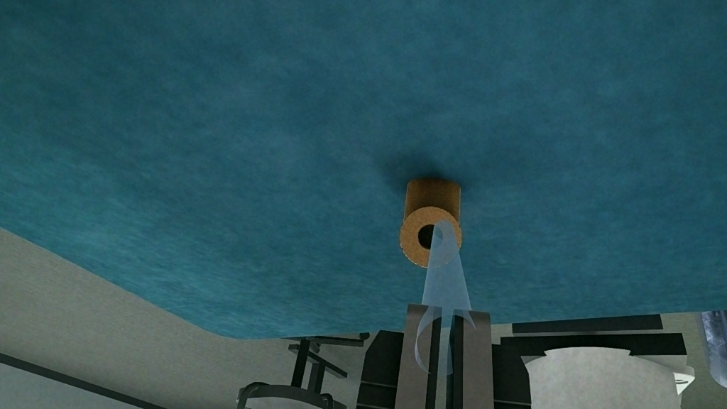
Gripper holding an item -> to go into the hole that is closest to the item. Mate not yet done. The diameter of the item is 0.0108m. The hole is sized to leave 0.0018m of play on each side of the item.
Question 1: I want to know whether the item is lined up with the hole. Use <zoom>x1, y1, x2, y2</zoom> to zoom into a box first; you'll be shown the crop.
<zoom>410, 180, 510, 280</zoom>
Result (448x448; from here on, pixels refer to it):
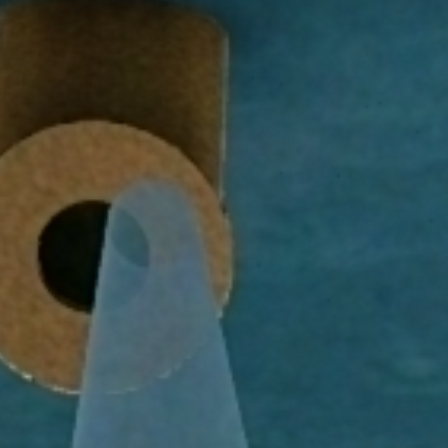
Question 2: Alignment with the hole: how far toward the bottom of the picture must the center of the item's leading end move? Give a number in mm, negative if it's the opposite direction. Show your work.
Leading end at (152, 224), hole at (92, 257)
Gap along the axis ≈ 9.0 mm
Pushed straight in, it lands at (150, 220)
Its miss has a component of 36.7 px toward the top of the picture
Scale that way ≈ 7.86 px/mm
Offset = 36.7 / 7.86 = 4.7 mm
Answer: 4.7
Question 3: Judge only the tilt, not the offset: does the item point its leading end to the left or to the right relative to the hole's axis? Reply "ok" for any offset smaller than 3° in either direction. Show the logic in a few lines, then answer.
Leading end at (152, 224)
50 mm back along its center line: (154, 280)
If it were straight, that would be at (167, 246)
The difference has a component of 13.4 px to the left
At about 10.19 px/mm, that's 13.4 / 10.19 = 1.3 mm
Its back end leans asin(1.3 / 50) = 1° that way, so its leading end points to the right
Answer: ok
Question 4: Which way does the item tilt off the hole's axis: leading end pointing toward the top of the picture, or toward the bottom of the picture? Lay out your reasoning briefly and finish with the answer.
Leading end at (152, 224)
50 mm back along its center line: (154, 280)
If it were straight, that would be at (167, 246)
The difference has a component of 34.1 px toward the bottom of the picture
At about 10.05 px/mm, that's 34.1 / 10.05 = 3.4 mm
Its back end leans asin(3.4 / 50) = 4° that way, so its leading end points toward the top of the picture
Answer: up
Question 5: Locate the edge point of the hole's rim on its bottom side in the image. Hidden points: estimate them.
(92, 313)
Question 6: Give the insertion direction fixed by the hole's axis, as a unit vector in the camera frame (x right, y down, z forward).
[0.14, 0.01, 0.99]
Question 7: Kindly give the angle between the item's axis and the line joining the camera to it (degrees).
6
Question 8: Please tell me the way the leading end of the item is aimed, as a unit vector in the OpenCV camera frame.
[0.16, -0.06, 0.98]
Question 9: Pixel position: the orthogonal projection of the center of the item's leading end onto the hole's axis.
(92, 261)
